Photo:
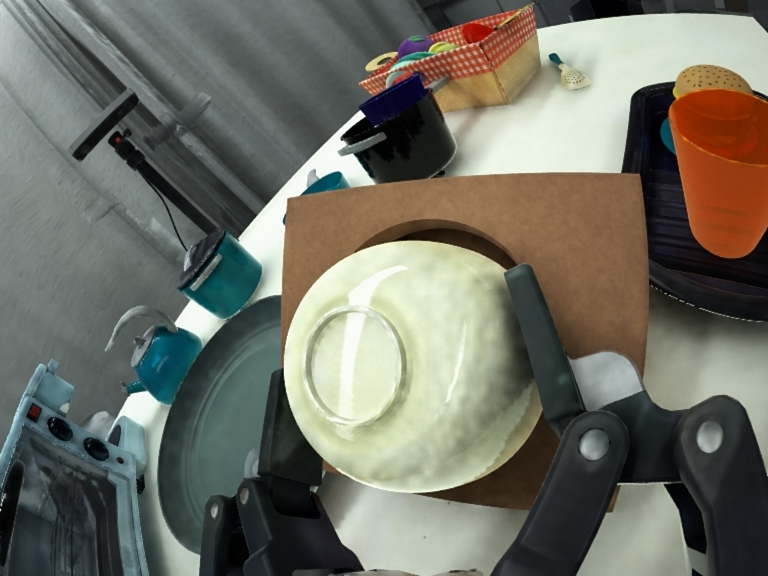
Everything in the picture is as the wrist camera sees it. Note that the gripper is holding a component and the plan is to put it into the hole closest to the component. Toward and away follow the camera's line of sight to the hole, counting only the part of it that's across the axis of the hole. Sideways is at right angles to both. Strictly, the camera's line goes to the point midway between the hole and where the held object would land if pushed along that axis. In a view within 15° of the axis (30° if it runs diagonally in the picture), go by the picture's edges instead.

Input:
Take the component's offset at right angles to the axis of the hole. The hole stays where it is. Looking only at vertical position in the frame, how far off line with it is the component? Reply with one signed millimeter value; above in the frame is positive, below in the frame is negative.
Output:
-11 mm

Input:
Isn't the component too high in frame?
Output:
No

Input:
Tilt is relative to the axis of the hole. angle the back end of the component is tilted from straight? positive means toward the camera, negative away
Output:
-3°

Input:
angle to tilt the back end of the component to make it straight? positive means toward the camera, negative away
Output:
+3°

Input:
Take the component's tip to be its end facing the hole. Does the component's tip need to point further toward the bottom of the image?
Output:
No
